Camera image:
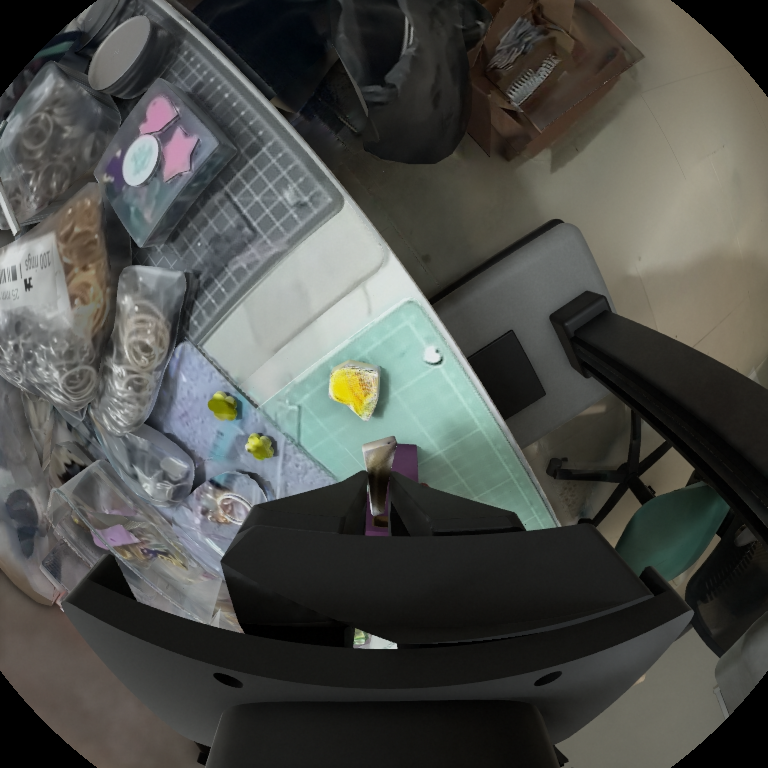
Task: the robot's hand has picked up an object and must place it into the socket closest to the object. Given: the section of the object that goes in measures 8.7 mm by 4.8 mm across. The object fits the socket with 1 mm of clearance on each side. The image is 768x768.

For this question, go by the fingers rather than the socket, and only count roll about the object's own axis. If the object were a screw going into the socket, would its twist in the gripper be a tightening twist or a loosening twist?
It would be a loosening twist of 14 degrees.
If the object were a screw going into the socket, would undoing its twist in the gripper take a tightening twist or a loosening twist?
It would take a tightening twist of 14 degrees.
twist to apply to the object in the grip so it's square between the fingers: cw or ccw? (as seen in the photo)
cw
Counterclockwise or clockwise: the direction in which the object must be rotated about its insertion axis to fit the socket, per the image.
clockwise
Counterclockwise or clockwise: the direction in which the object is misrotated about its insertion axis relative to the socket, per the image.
counterclockwise
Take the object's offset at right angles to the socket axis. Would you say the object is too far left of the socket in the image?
Yes
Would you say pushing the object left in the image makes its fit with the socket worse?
Yes
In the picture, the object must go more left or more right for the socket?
More right
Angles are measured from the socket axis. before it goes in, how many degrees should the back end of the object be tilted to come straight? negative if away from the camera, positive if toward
-7°
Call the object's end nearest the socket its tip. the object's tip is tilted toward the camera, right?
no
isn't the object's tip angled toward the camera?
no
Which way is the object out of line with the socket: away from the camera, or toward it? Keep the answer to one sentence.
It is out of line away from the camera.
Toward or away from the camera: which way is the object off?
Away from the camera
